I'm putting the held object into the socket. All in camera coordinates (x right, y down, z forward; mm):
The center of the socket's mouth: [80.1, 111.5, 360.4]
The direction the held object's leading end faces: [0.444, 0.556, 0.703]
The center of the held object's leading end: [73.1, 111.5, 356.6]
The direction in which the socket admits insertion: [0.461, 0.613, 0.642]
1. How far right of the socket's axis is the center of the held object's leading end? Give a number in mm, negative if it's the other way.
-5

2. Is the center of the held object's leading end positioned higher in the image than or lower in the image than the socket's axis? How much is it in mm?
Lower, 3 mm

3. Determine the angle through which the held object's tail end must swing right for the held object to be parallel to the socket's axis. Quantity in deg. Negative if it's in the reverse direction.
-1

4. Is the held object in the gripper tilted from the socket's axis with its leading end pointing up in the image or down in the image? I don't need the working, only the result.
Up
